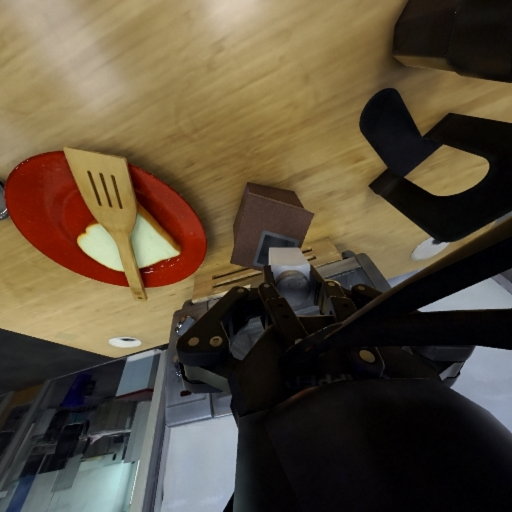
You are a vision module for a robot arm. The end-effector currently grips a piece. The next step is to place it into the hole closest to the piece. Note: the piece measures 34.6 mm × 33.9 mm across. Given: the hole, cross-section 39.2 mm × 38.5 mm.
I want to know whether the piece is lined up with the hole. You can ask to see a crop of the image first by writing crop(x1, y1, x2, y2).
crop(220, 220, 320, 320)
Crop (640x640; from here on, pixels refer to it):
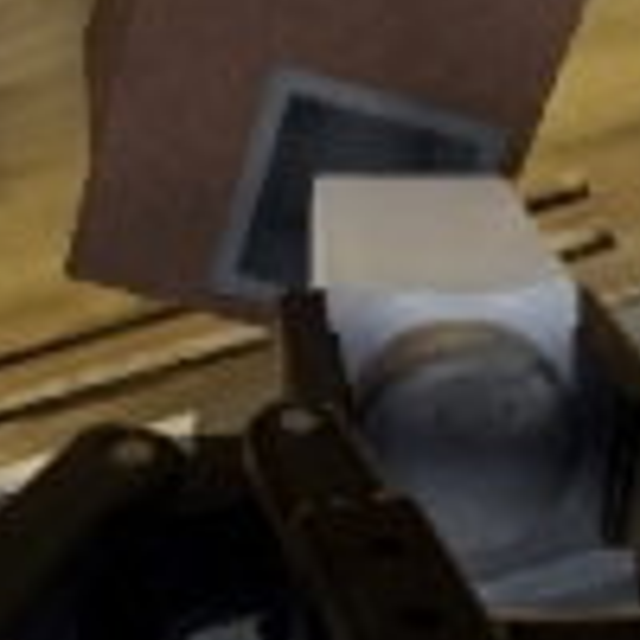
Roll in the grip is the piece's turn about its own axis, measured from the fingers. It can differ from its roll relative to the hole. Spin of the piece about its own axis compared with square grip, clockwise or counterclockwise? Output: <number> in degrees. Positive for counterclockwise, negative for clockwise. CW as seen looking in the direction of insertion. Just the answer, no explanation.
0.3
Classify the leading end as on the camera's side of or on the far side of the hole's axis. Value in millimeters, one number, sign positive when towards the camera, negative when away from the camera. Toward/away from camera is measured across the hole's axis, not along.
-5.3
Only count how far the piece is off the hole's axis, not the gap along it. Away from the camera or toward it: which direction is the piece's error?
Away from the camera.
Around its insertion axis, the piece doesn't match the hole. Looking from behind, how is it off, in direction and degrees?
Counter-clockwise by 16.1°
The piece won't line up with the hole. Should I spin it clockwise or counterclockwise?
Spin it 16.1° clockwise.
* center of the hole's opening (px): (355, 210)
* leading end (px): (404, 265)
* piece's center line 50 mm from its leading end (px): (446, 395)
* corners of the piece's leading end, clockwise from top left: (313, 174), (505, 175), (491, 352), (309, 351)
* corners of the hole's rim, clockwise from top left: (290, 91), (482, 145), (415, 321), (234, 273)
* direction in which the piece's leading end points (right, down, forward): [0.02, -0.34, 0.94]
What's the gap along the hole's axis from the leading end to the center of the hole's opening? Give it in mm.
Hard to tell from this far: roughly 10 to 34 mm. A closer look would settle it.
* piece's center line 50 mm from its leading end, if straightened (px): (447, 403)
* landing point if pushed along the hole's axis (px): (392, 226)
